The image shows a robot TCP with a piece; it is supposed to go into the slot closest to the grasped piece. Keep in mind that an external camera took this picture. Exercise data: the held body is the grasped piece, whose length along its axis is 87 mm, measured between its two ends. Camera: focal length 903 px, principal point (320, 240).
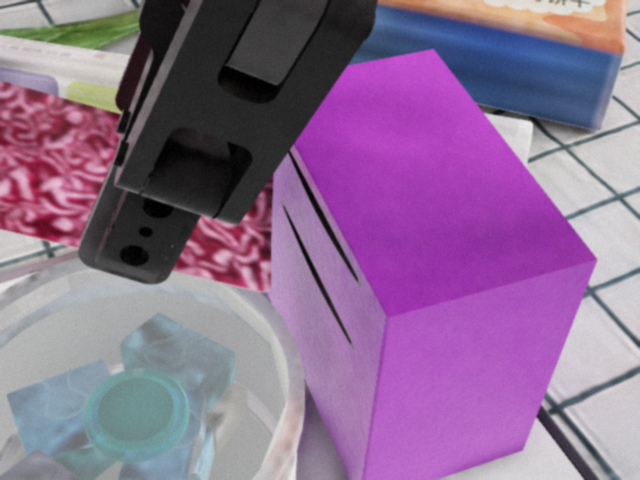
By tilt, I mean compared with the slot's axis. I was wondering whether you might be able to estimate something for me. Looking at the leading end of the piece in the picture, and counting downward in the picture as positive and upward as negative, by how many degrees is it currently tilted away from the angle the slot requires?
+27°
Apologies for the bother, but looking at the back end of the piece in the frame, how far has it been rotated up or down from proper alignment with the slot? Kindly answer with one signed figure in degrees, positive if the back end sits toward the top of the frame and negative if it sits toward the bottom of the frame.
+27°
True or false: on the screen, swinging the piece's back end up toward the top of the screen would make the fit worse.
True
